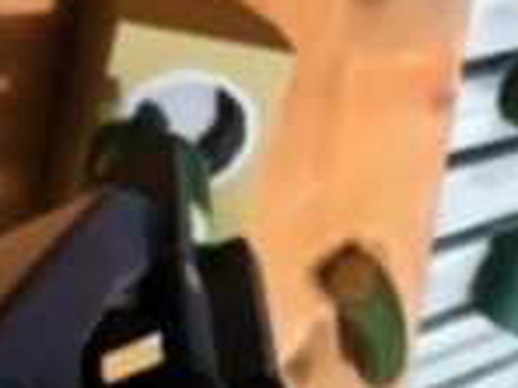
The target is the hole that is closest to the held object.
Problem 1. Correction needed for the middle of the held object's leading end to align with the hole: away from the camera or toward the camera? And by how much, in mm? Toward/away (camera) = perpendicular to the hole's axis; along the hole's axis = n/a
toward, 7.8 mm
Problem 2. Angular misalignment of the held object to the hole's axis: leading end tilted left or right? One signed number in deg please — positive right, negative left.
9
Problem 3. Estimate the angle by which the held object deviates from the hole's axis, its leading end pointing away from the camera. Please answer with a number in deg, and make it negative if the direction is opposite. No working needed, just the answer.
-2
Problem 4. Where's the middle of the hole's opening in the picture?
(187,133)
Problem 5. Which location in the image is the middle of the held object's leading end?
(153,176)
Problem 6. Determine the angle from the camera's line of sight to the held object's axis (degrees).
37°
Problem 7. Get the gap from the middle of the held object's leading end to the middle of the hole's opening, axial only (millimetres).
3.7 mm
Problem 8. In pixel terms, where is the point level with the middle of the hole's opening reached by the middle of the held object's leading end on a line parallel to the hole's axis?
(151,168)
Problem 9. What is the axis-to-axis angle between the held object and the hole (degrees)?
9°
